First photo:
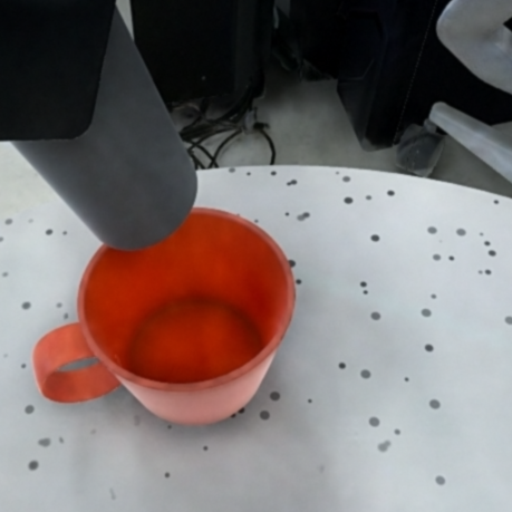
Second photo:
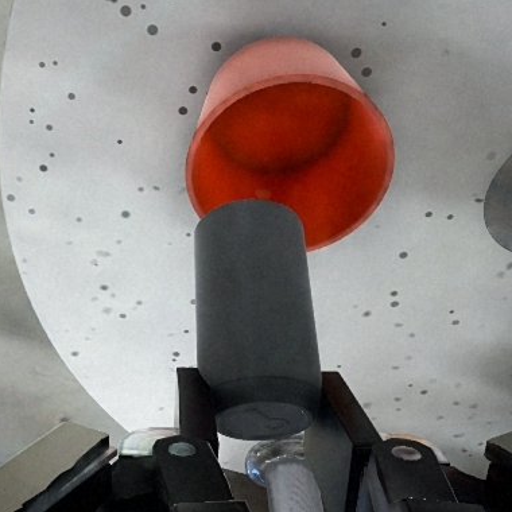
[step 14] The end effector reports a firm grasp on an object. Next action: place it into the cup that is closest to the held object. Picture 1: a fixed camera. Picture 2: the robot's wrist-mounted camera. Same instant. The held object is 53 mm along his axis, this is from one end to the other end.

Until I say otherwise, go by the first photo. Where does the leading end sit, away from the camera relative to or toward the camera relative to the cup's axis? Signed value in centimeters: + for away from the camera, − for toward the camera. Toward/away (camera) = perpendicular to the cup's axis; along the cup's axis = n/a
1.13

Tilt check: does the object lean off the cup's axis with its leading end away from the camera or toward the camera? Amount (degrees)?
6° away

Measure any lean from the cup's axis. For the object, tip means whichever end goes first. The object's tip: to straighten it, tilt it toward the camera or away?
Toward, by 6°.
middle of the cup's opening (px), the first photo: (184, 290)
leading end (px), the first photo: (143, 200)
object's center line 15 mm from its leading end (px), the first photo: (115, 159)
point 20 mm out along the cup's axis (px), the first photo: (176, 240)
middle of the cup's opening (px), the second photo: (288, 174)
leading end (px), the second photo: (247, 229)
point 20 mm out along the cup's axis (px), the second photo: (296, 217)
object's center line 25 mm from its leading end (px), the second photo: (253, 312)
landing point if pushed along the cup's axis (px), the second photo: (243, 181)
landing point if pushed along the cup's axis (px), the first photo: (156, 260)

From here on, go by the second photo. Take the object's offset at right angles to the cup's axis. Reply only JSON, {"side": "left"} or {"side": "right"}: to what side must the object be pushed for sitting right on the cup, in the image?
{"side": "right"}

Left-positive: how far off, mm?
12.6 mm
